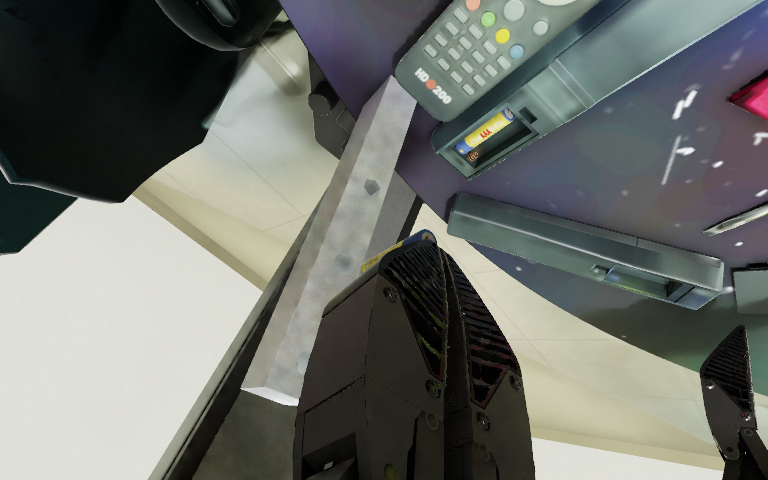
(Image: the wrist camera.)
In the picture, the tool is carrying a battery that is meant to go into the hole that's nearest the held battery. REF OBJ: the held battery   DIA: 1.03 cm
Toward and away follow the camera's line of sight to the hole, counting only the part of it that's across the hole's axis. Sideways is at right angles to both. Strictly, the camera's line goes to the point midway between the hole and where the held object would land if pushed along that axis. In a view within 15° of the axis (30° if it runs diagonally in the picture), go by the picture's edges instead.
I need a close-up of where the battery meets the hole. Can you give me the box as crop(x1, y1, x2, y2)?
crop(300, 220, 400, 320)
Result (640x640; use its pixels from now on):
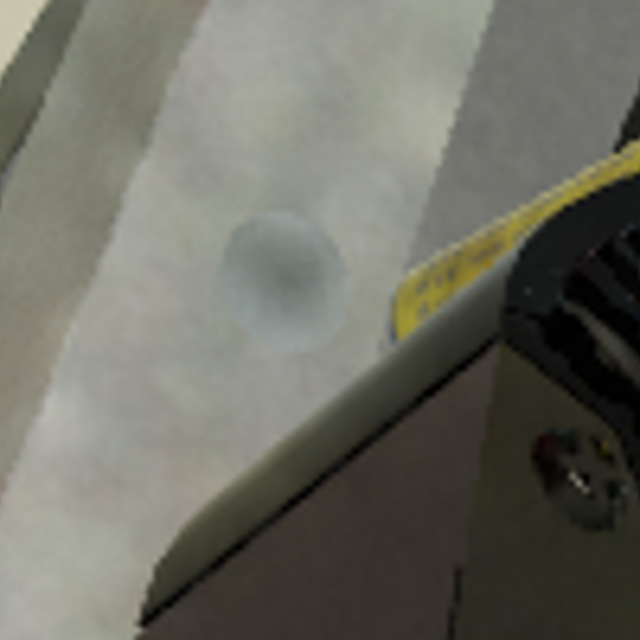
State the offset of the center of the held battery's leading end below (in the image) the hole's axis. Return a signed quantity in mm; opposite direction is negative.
9
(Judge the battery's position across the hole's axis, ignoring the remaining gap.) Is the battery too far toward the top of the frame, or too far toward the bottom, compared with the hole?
Too far toward the bottom
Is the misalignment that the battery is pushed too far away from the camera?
Yes
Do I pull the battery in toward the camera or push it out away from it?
Pull it in toward the camera, 2 mm.
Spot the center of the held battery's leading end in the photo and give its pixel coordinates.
(441, 331)
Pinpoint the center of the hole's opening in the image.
(286, 281)
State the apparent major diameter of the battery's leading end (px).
136
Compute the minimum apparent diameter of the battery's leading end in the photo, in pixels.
105
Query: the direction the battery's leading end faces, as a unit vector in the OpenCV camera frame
[-0.59, 0.36, 0.72]
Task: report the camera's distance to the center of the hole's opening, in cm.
20.2 cm
